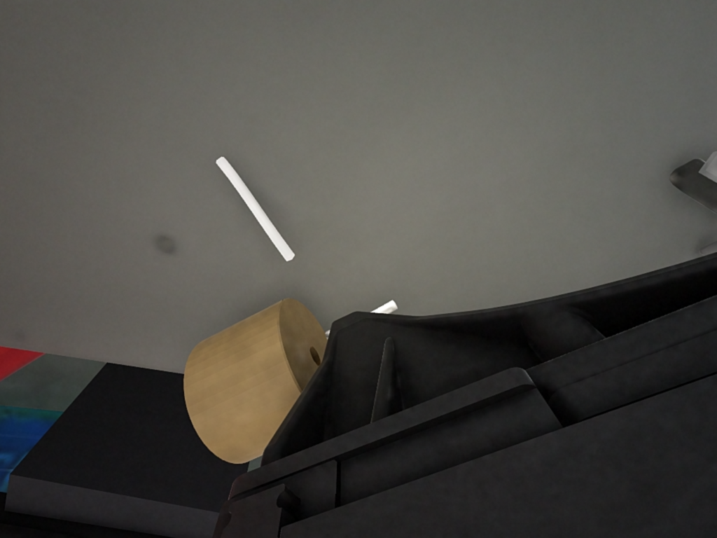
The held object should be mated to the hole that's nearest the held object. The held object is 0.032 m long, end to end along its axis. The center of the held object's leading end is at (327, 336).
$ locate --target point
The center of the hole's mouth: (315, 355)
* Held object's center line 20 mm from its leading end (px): (369, 316)
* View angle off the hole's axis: 70°
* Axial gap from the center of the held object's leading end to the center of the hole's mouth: 0.0075 m
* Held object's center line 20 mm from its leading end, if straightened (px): (370, 315)
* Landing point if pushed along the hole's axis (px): (311, 343)

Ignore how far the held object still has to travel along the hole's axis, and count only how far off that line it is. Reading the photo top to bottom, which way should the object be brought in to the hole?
Toward the bottom

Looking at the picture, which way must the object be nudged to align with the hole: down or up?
Down

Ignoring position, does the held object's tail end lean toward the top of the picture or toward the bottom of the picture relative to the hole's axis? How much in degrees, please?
Down, 1°

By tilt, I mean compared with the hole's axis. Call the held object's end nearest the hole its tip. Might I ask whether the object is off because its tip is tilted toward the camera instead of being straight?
No

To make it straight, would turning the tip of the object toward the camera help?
Yes
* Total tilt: 6°
